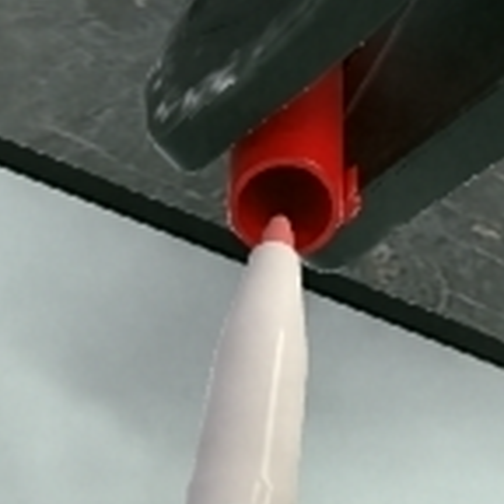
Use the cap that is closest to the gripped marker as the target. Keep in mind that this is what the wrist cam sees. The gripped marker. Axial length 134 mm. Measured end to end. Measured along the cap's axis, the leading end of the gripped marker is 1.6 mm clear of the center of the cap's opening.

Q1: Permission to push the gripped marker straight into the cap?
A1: Not yet. Tilt the gripped marker's back end 5° right and 14° toward the camera, pivoting on its leading end. Then push it straight in.
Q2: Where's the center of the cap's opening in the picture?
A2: (284, 209)
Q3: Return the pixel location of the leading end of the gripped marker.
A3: (280, 219)
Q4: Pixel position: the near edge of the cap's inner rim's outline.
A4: (285, 164)
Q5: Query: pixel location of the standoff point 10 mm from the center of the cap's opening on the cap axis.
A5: (283, 278)
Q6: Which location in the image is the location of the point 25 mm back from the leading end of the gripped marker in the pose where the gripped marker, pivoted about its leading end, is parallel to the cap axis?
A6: (276, 409)
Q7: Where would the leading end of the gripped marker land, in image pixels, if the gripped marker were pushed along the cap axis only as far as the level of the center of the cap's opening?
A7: (281, 209)
